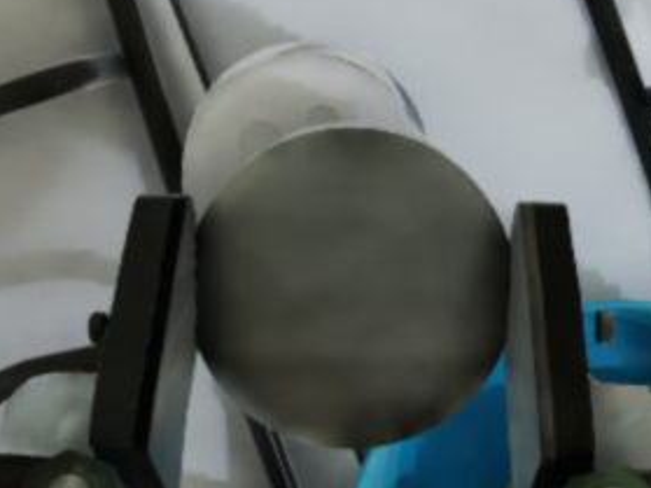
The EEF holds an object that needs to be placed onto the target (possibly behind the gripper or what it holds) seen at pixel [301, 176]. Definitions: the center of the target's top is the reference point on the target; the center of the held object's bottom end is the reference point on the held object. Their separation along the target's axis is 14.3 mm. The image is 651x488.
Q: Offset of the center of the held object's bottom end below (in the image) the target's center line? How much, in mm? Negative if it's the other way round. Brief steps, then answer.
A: Leading end at (351, 274), target at (301, 176)
Gap along the axis ≈ 14.3 mm
Pushed straight on, it lands at (351, 254)
Its miss has a component of 77.6 px down in the image
Scale that way ≈ 6.19 px/mm
Offset = 77.6 / 6.19 = 12.5 mm
=> 12.5
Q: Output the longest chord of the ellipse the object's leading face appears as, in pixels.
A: 304 px
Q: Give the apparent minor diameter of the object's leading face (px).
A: 294 px
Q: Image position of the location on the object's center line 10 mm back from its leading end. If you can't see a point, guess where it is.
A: (350, 289)
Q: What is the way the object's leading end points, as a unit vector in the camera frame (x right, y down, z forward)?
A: [-0.01, -0.09, 1.00]
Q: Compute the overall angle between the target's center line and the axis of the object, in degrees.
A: 1°
